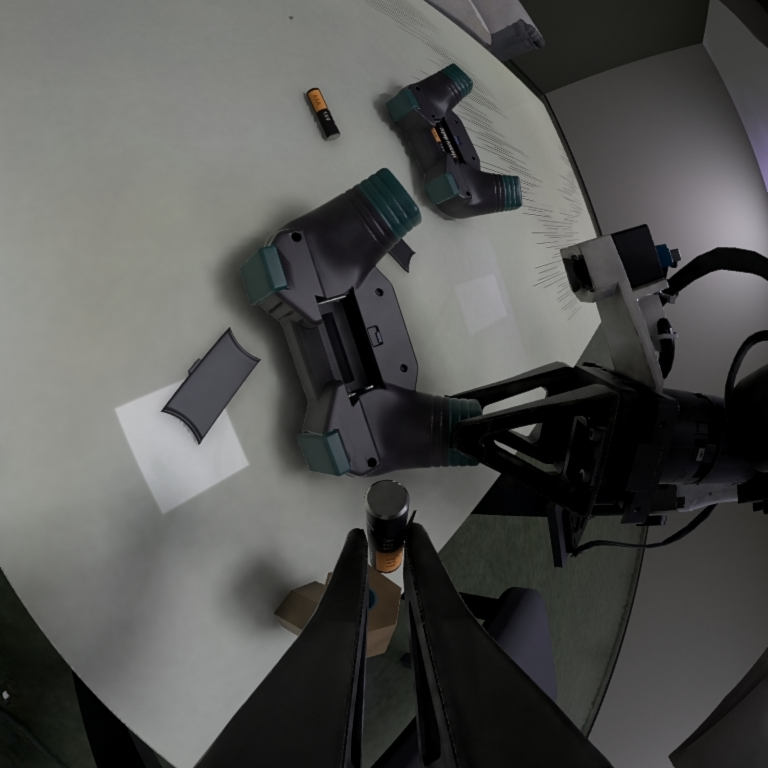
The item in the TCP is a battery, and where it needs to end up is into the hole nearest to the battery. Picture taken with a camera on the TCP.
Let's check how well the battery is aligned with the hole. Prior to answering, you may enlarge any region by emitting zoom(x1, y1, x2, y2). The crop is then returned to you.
zoom(250, 440, 500, 690)
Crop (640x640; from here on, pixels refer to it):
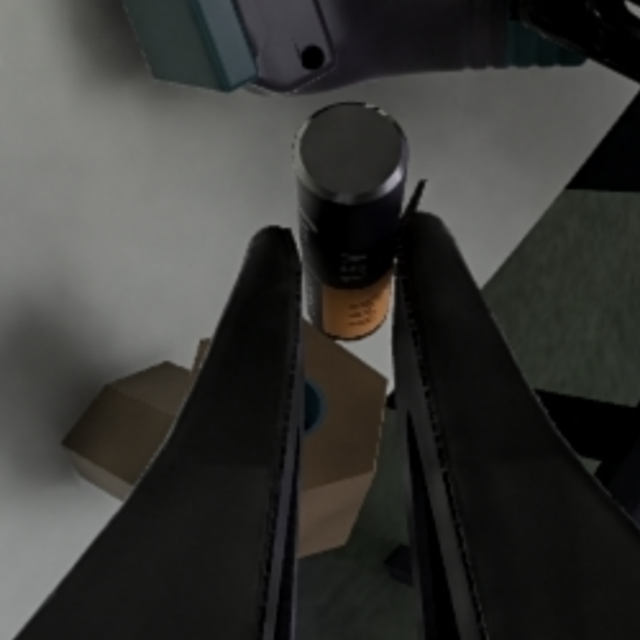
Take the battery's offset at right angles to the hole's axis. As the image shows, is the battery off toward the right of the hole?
Yes
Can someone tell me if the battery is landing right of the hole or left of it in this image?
It's landing right of it.
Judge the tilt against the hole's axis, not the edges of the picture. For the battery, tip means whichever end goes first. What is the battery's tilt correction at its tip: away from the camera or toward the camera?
The tip needs 18° toward the camera.
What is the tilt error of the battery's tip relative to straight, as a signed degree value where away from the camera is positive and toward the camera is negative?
+18°
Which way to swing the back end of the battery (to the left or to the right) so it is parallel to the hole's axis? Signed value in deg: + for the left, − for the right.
-5
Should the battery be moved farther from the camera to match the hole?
Yes
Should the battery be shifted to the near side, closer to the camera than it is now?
No
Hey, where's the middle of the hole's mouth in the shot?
[284, 404]
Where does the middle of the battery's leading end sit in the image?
[347, 307]
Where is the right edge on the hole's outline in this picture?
[320, 412]
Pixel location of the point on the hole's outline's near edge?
[276, 434]
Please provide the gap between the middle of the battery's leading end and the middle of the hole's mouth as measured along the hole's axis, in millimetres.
31.0 mm
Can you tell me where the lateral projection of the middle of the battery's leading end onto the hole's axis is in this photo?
[308, 289]
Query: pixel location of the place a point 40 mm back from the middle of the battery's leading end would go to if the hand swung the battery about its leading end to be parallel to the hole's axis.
[406, 75]
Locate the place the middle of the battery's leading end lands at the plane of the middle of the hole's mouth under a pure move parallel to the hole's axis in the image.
[317, 420]
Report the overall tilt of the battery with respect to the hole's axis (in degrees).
18°
